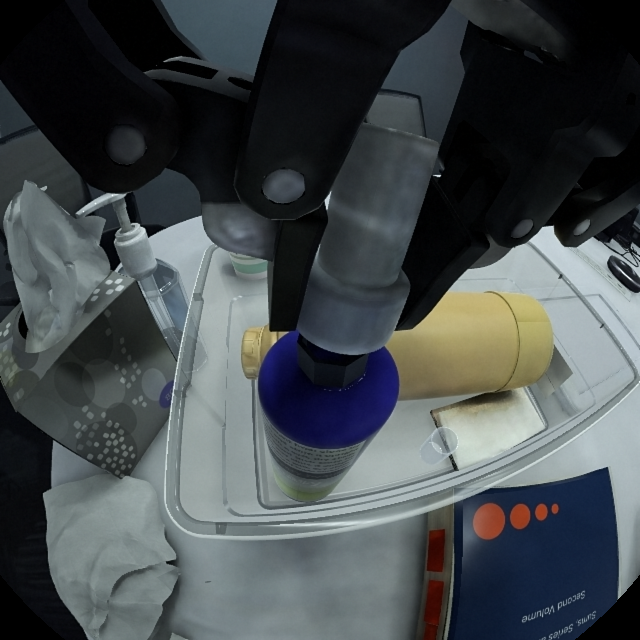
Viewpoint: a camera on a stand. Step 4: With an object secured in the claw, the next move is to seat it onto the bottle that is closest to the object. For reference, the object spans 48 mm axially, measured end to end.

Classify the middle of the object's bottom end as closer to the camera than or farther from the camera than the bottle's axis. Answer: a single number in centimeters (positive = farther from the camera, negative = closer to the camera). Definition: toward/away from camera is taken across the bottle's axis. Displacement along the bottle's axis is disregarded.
-0.16
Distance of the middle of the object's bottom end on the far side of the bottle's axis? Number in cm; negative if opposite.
-0.16
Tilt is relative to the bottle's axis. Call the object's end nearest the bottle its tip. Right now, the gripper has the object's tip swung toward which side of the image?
Left
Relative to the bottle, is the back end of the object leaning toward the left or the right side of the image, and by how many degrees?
Toward the right side, 6 degrees
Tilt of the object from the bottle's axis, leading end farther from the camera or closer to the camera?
Closer
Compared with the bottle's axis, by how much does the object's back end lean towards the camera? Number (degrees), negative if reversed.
-6
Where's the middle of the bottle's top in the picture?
[334, 335]
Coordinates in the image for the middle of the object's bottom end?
[343, 316]
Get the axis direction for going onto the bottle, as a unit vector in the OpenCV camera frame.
[-0.03, 0.69, 0.72]
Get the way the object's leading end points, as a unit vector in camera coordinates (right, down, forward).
[-0.14, 0.75, 0.65]
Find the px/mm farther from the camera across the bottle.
2.5
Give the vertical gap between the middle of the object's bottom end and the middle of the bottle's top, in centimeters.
0.99 cm
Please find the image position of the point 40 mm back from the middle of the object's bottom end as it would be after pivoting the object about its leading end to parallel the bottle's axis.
[359, 164]
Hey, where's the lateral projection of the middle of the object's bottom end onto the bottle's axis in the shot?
[337, 311]
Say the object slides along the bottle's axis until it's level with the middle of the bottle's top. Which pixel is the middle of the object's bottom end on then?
[340, 340]
